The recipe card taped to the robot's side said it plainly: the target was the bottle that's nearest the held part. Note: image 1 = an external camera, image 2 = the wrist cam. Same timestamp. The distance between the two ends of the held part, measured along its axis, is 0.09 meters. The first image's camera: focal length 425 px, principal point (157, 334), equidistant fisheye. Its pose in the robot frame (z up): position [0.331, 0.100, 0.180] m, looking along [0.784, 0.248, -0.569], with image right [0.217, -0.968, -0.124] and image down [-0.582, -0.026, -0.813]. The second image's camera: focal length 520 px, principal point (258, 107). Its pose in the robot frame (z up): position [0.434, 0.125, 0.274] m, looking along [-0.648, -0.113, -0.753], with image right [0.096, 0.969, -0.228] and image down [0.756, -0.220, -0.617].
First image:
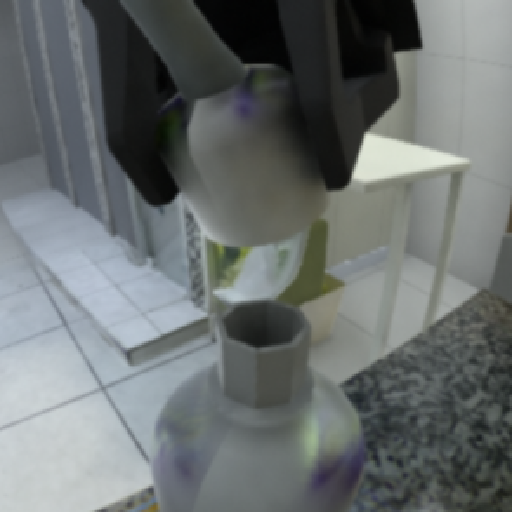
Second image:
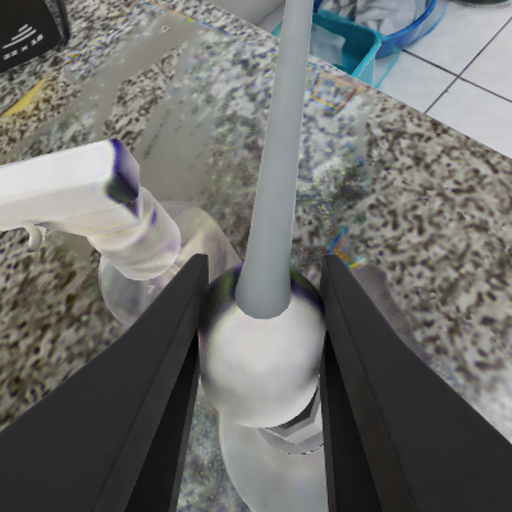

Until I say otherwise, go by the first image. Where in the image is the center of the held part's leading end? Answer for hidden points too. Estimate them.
(264, 198)
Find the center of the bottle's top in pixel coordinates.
(263, 322)
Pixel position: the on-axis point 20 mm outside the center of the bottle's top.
(263, 230)
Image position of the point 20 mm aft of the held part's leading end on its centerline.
(222, 98)
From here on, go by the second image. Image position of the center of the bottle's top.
(283, 389)
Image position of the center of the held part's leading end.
(259, 365)
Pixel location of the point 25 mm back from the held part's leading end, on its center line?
(263, 288)
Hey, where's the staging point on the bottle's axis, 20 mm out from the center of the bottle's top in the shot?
(266, 370)
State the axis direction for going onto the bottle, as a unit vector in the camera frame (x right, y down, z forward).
[0.23, 0.62, 0.75]
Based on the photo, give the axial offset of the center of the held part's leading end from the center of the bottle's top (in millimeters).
26 mm
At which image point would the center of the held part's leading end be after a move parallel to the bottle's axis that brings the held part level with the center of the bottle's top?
(282, 391)
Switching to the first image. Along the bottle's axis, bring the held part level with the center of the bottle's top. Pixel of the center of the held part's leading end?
(264, 322)
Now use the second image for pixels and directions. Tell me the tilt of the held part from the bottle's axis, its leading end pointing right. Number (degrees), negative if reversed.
-14
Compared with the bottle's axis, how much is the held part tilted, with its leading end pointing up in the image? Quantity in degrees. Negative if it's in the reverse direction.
-18
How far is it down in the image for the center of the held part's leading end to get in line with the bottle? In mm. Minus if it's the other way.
0
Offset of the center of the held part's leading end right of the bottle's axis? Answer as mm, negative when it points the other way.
0
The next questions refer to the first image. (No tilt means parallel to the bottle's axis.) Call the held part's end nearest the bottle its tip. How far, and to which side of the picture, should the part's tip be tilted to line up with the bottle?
16° to the left
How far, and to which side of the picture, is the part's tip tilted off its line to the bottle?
16° to the right
